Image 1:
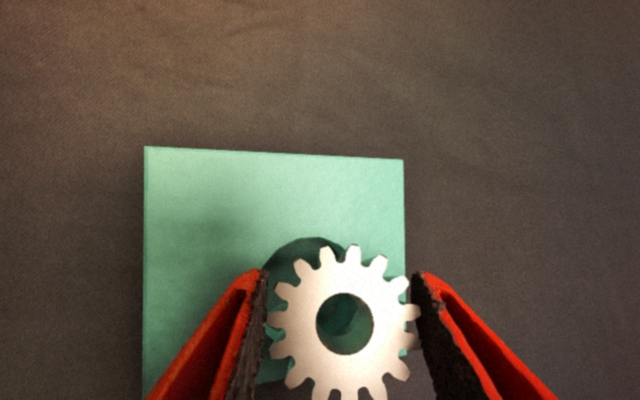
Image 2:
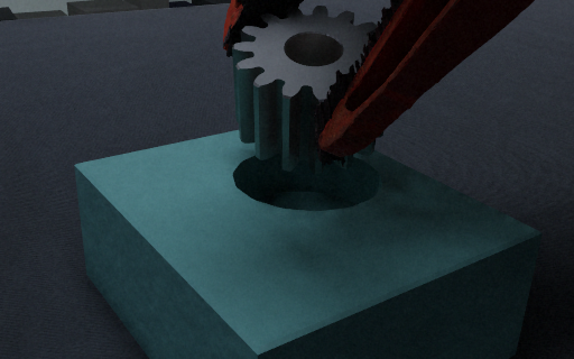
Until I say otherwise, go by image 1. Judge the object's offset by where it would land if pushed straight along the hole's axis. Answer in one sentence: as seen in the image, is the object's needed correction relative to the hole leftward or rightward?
Its needed correction is leftward.

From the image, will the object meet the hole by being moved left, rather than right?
Yes

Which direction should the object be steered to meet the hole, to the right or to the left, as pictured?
It should be steered to the left.

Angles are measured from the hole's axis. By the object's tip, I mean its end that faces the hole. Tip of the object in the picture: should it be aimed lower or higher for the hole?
higher

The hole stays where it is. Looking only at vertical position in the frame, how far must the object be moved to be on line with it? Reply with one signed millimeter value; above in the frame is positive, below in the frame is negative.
+3.8 mm

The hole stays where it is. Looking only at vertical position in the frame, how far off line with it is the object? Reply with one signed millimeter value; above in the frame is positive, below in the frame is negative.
-3.8 mm

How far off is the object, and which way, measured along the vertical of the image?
3.8 mm toward the bottom

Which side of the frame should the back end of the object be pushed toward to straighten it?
Right
